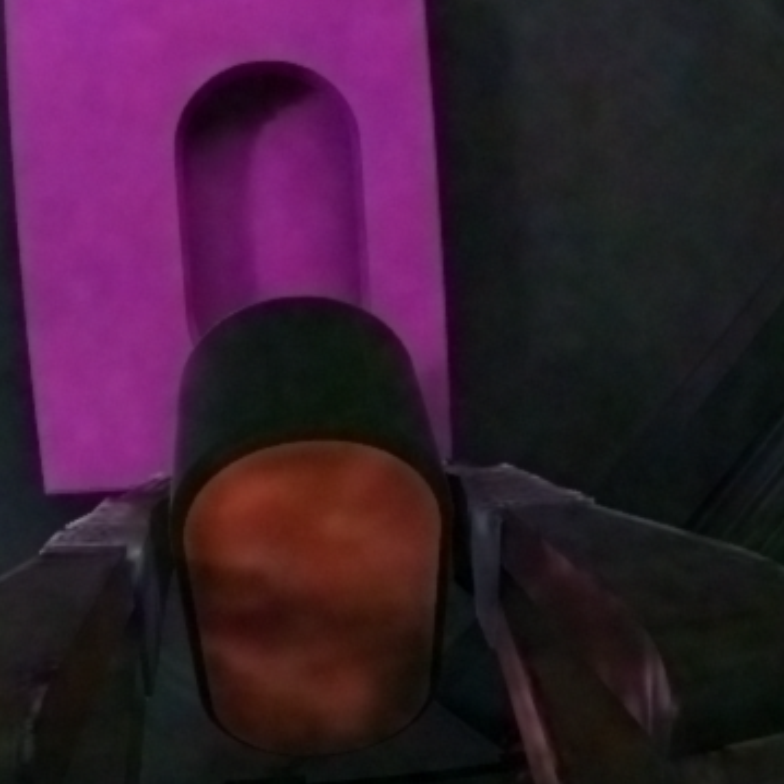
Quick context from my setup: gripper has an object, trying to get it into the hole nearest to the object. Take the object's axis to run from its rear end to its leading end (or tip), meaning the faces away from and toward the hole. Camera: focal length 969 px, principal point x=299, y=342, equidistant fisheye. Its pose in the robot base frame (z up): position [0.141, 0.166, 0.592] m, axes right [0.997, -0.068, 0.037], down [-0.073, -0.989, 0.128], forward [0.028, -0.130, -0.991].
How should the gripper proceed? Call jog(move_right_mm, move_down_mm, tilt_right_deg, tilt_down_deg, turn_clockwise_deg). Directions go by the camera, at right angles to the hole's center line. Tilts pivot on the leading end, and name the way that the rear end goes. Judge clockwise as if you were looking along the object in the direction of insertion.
jog(-4.2, -39.5, -2, -24, 0)
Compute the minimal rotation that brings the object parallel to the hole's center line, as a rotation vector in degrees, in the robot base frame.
[-24, 0, 0]
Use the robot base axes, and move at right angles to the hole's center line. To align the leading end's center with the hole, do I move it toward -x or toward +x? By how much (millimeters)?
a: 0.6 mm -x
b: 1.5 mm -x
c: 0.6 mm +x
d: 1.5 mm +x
b
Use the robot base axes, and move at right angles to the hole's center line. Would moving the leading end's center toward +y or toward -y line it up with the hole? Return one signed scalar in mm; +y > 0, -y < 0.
39.7
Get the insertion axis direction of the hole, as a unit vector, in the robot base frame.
[0.00, 0.00, -1.00]
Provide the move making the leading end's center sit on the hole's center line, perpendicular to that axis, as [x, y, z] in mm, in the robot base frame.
[-1.5, 39.7, 0.0]
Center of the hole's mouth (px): x=273, y=230
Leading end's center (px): x=302, y=474
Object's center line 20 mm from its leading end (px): x=310, y=558
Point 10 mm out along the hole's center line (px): x=273, y=230
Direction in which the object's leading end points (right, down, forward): [-0.06, -0.52, 0.85]
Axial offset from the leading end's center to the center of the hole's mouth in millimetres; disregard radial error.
Unclear when looking along the axis: roughly 35 to 56 mm. A look from the side would settle it.
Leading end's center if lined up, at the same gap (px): x=275, y=233
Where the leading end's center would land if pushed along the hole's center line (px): x=293, y=420
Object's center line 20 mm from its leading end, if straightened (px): x=307, y=510
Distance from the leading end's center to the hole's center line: 39.8 mm
